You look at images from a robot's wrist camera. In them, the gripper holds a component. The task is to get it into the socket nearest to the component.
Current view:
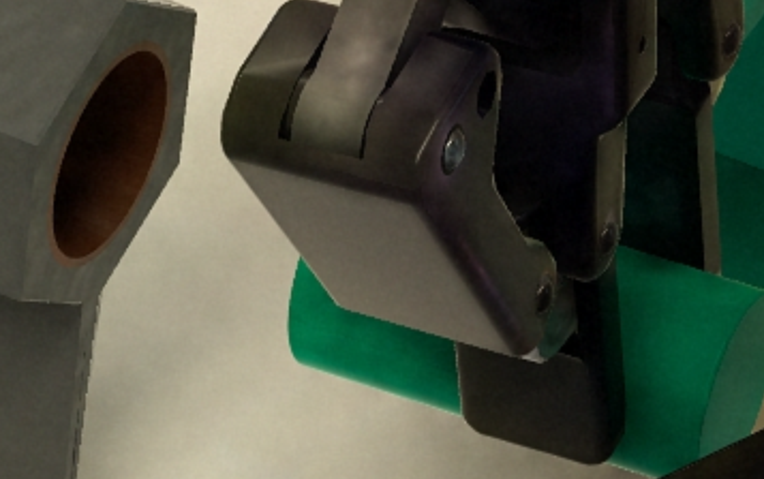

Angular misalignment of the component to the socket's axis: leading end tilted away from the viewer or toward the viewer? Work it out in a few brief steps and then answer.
If it were straight, the component would be seen about 70° from end-on
It's seen about 71° from end-on
Its tail end leans 71 - 70 = 1° away from the viewer, so its leading end points toward the viewer
Final answer: Toward
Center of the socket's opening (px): (110, 154)
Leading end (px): (331, 265)
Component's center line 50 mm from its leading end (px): (672, 372)
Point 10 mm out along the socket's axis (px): (172, 179)
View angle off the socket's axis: 67°
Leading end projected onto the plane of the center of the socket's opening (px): (103, 173)
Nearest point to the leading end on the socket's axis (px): (338, 246)
